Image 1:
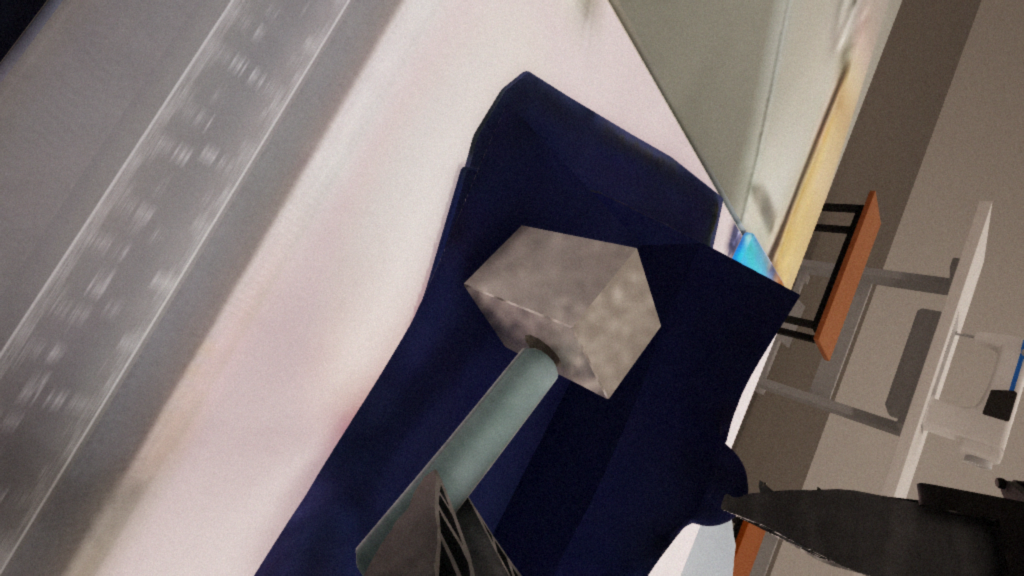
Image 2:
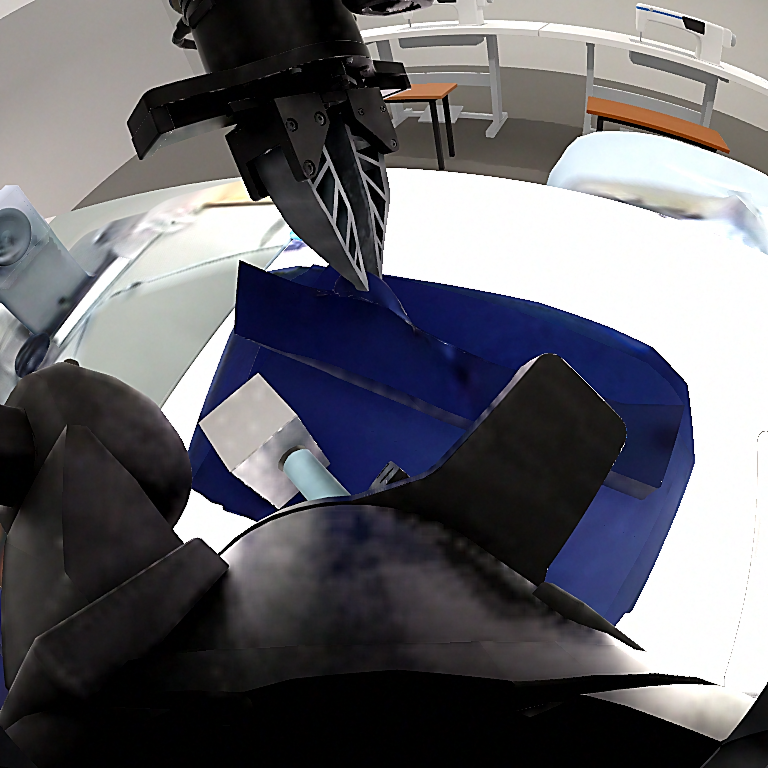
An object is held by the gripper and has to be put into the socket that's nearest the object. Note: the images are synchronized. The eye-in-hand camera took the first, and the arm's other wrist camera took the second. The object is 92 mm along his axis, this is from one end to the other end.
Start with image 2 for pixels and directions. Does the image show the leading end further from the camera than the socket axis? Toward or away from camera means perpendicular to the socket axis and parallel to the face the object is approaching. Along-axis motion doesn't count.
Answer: No
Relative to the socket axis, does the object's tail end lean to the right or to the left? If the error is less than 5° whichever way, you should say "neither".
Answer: neither
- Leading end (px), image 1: (543, 358)
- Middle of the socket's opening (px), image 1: (542, 350)
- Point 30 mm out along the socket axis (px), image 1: (494, 409)
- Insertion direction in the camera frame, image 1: [0.64, -0.68, 0.36]
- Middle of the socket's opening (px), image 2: (292, 458)
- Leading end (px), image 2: (294, 458)
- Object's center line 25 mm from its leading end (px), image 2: (322, 490)
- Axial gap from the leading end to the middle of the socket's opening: 2.3 mm
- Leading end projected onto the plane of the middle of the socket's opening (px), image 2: (292, 456)
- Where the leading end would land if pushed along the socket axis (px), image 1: (547, 354)
